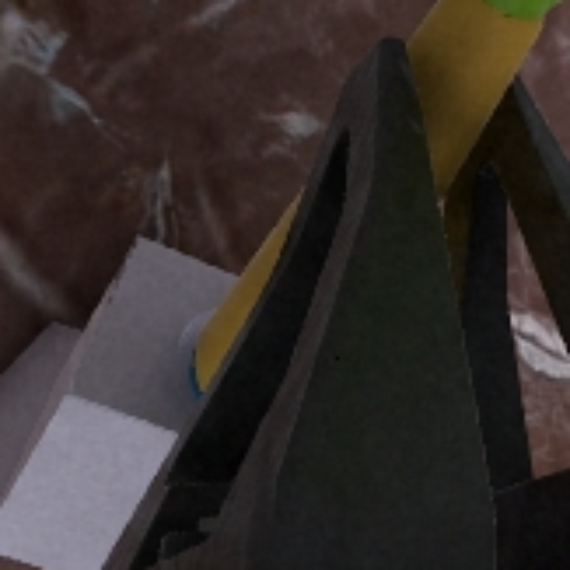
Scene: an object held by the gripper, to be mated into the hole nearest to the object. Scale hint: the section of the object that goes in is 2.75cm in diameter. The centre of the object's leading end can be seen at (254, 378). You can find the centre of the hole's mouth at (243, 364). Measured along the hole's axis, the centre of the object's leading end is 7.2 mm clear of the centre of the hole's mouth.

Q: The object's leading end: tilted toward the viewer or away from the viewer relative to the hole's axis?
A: Away
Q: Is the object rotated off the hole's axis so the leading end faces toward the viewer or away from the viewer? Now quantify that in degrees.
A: Away, 7.3 deg
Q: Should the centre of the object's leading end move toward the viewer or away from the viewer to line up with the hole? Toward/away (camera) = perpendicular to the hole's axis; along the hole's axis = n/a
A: Away
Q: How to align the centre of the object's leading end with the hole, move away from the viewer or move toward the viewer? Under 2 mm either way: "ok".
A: Away
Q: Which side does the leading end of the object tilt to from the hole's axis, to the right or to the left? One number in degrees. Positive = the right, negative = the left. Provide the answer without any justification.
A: 1.1
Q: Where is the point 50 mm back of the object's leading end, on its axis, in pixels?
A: (355, 223)
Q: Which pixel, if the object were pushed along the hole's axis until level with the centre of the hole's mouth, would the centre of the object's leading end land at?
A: (239, 400)
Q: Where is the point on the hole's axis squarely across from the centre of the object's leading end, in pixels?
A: (258, 342)
